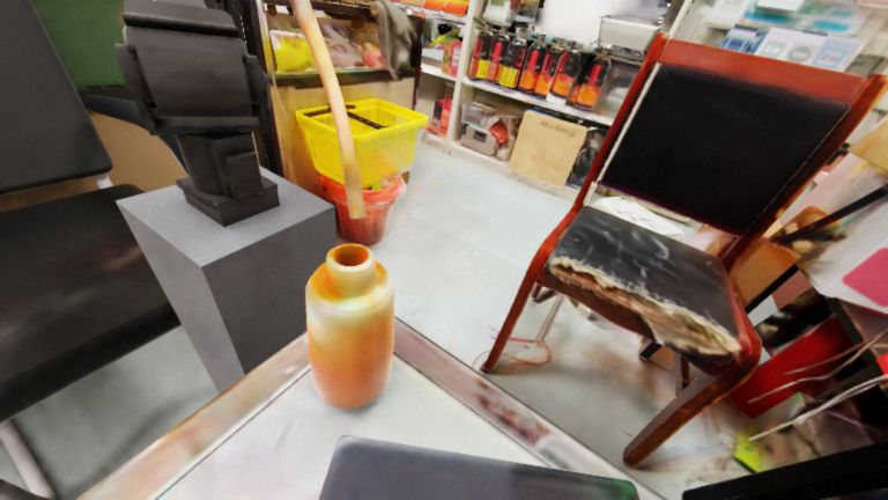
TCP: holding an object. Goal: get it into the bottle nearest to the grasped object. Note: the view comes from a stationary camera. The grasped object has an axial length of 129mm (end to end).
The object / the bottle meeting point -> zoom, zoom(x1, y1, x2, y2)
zoom(270, 130, 410, 270)
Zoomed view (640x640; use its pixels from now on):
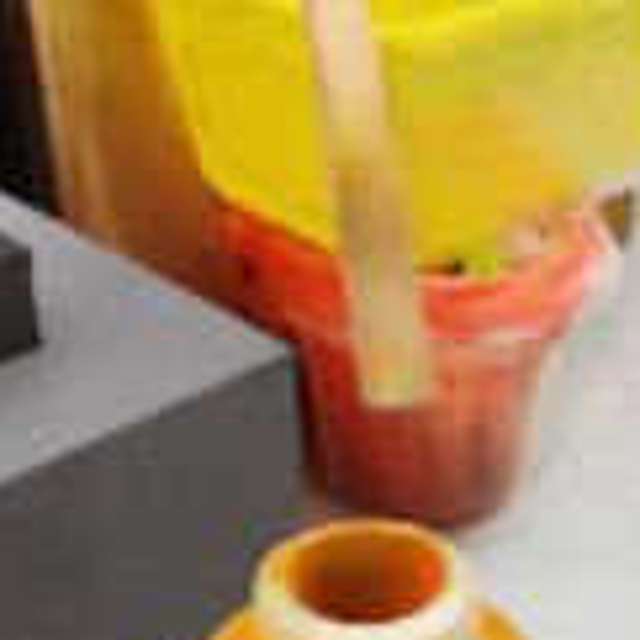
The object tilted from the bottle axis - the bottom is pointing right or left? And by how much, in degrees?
Right, 14.1 deg
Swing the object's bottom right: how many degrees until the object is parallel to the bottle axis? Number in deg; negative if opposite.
-14.1
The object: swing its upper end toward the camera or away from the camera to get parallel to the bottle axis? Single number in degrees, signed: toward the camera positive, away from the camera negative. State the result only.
22.2
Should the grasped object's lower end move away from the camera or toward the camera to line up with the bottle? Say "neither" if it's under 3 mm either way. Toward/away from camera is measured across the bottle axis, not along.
Toward
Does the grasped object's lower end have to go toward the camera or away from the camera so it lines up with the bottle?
Toward
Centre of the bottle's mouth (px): [367, 577]
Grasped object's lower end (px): [403, 406]
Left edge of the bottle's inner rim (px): [288, 578]
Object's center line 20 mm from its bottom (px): [345, 191]
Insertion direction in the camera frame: [-0.16, 0.78, 0.61]
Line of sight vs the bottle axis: 50.1 deg
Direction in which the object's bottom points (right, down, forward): [0.17, 0.93, 0.34]
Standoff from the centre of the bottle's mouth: 18 mm
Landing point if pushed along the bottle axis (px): [403, 552]
